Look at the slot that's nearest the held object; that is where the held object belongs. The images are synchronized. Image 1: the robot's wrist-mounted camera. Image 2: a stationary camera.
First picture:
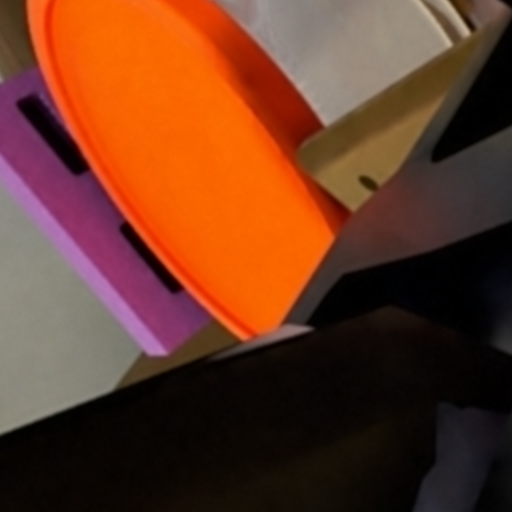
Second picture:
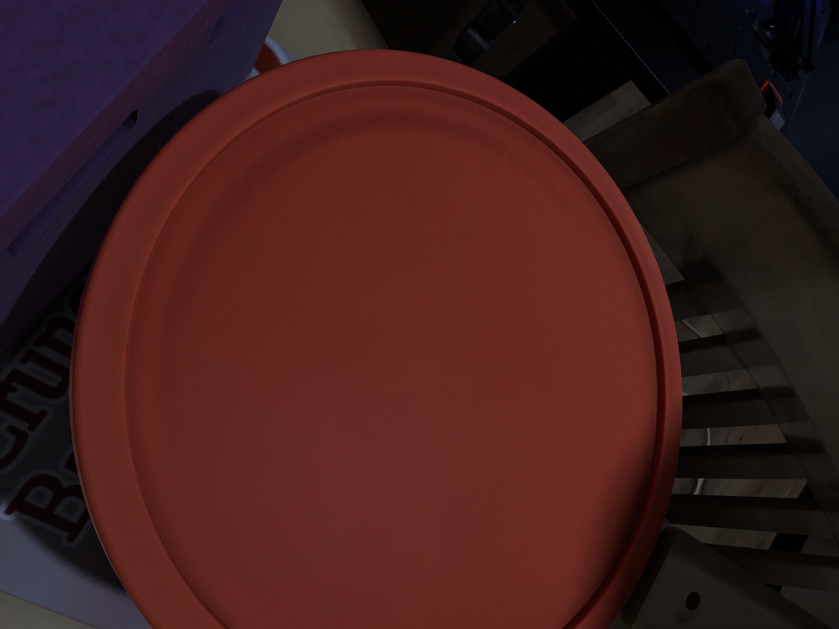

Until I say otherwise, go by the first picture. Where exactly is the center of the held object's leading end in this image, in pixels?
(345, 191)
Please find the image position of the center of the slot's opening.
(156, 255)
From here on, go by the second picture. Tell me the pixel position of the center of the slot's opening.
(76, 181)
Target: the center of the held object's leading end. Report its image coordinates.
(647, 574)
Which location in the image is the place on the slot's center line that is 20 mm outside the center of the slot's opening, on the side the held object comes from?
(174, 248)
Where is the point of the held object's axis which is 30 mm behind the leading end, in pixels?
(713, 611)
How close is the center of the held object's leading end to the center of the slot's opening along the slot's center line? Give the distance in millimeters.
168 mm
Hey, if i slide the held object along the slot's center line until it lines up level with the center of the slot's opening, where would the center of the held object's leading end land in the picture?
(75, 182)
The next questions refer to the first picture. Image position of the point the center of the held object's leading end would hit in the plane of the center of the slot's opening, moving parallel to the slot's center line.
(156, 256)
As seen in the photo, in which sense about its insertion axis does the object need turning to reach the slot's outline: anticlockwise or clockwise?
clockwise
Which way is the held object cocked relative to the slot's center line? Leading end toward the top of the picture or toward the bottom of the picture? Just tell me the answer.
Down
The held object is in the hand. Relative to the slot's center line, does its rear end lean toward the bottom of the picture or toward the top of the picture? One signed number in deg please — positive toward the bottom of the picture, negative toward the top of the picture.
-2
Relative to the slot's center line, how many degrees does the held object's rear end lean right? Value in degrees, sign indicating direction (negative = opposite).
-3
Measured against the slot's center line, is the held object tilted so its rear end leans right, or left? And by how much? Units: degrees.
Left, 3°
